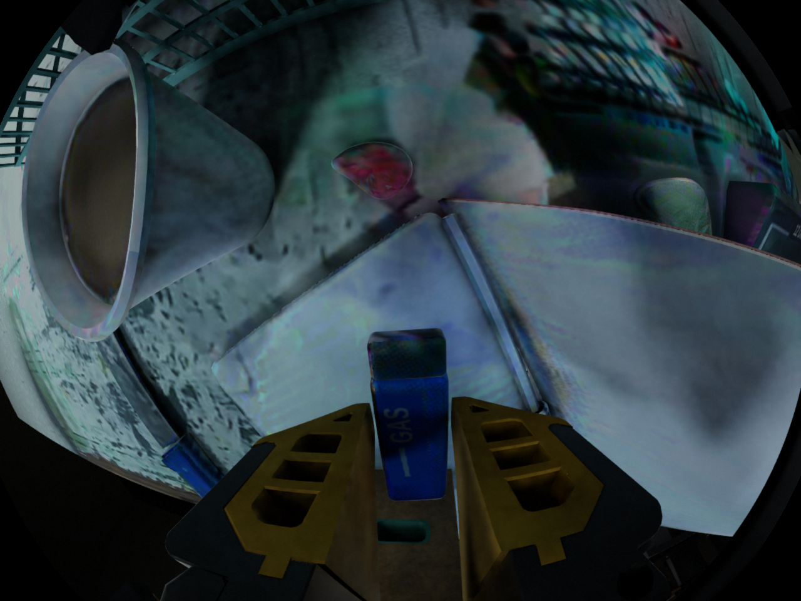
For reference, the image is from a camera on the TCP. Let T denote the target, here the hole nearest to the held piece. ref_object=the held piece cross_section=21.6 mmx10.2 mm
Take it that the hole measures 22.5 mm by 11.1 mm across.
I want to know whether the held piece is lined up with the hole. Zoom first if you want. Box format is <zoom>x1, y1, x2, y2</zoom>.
<zoom>310, 310, 600, 600</zoom>
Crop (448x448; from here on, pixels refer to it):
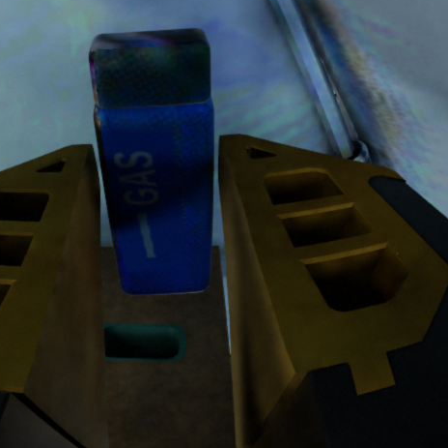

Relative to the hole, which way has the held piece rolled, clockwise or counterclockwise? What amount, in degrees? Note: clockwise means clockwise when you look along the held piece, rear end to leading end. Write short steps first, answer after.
Across its leading end, its midline runs from [123, 284] to [207, 280]
Matched to the hole, that would run from [123, 283] to [207, 281]
So it's rolled about 2° counterclockwise
=> counterclockwise, 2°

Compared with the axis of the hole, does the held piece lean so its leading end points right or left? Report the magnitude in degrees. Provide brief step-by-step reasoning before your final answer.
Leading end at [165, 283]
50 mm back along its center line: [154, 120]
If it were straight, that would be at [160, 120]
The difference has a component of 6.0 px left
At about 5.46 px/mm, that's 6.0 / 5.46 = 1.1 mm
Its rear end leans asin(1.1 / 50) = 1° that way, so its leading end points right
=> right, 1°

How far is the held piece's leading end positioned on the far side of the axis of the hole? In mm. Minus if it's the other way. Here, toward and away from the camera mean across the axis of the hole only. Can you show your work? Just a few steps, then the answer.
Leading end at [165, 283], hole at [139, 342]
Gap along the axis ≈ 27.7 mm
Pushed straight in, it lands at [166, 335]
Its miss has a component of 4.9 px to the far side
Scale that way ≈ 2.82 px/mm
Offset = 4.9 / 2.82 = 1.7 mm
=> 1.7
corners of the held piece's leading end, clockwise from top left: [123, 270], [205, 266], [209, 294], [122, 299]
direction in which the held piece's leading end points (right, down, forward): [0.07, 0.95, 0.29]
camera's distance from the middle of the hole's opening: 14.4 cm
